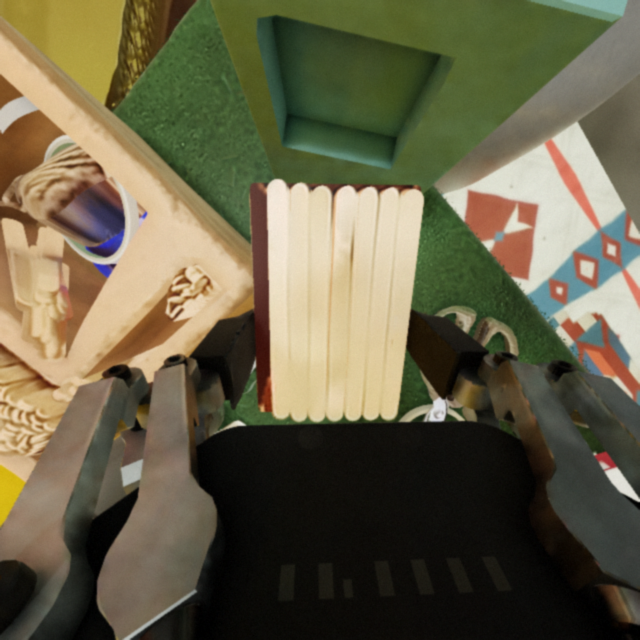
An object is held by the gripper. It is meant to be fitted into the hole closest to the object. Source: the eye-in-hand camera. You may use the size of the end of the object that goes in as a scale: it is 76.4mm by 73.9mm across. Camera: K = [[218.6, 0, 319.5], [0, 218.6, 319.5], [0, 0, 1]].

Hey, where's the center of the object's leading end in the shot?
[330, 205]
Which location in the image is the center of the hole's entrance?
[343, 115]
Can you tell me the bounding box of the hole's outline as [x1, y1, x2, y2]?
[250, 8, 459, 169]
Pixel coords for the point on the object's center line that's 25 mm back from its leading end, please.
[329, 251]
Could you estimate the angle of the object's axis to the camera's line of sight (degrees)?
75
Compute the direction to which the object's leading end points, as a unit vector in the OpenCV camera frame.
[0.00, -0.97, -0.23]
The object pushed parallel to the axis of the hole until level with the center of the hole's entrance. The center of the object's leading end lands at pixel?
[344, 121]
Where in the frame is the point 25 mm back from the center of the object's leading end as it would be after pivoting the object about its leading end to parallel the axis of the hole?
[322, 250]
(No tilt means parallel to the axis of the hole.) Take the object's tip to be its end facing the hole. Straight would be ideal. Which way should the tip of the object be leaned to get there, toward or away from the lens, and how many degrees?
Away from the lens, 5°
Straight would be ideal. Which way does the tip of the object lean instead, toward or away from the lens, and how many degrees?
Toward the lens, 5°
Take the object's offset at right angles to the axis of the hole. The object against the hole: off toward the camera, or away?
away
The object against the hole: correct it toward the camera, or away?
toward the camera
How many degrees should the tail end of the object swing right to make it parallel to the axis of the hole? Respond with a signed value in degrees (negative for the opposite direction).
-10
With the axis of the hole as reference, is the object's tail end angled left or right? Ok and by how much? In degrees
10° right
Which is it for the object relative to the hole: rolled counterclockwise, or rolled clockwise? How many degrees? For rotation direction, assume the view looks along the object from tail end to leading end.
2° clockwise
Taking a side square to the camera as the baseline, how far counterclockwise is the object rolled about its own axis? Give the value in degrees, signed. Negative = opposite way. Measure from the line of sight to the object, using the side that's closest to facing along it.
-5
